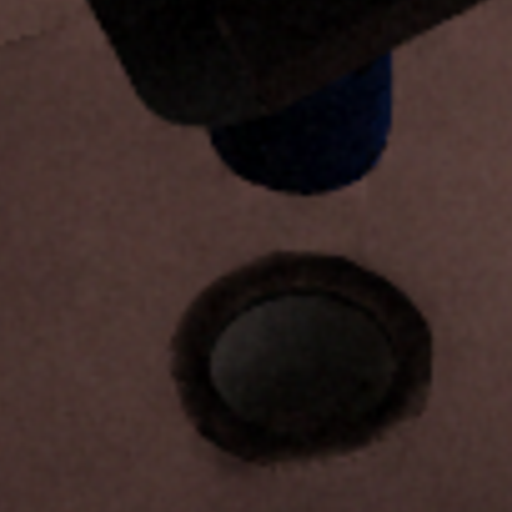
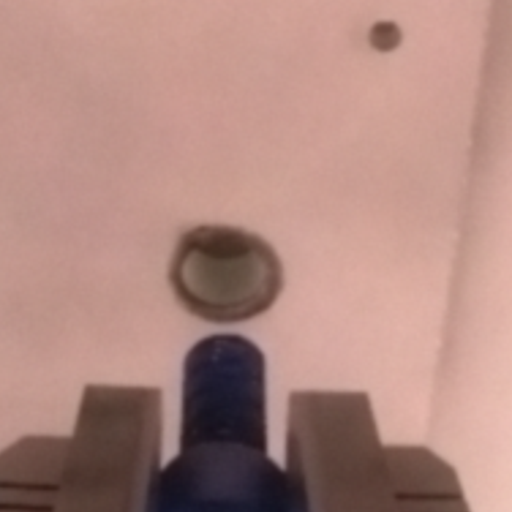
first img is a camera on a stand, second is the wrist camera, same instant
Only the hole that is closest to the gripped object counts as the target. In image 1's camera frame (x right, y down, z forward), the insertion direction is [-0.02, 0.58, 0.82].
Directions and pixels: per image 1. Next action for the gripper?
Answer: It's lined up and straight, so guide it straight in.

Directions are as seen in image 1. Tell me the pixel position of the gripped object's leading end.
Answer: (300, 132)

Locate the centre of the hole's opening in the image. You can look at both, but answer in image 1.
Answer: (302, 359)

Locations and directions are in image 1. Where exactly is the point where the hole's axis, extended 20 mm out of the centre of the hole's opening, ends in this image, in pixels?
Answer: (301, 79)

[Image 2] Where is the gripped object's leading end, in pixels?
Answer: (224, 364)

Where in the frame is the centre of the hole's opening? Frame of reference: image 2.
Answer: (223, 274)

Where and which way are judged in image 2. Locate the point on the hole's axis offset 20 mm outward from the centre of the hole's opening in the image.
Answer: (219, 387)

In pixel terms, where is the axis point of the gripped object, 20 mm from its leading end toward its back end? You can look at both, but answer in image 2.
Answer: (222, 495)

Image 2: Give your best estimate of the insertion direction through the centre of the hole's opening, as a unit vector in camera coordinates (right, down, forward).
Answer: [0.03, -0.49, 0.87]

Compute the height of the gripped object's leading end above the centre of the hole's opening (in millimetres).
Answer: 15.9 mm

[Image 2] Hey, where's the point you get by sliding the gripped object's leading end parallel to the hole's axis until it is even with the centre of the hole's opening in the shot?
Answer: (227, 275)

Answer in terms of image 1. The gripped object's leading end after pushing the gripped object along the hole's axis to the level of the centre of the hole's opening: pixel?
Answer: (301, 352)

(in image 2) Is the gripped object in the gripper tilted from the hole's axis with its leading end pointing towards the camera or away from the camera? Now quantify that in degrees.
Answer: 0.0°

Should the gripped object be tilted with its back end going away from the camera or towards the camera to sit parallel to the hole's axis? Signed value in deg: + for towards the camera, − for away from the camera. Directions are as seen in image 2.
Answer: 0.0
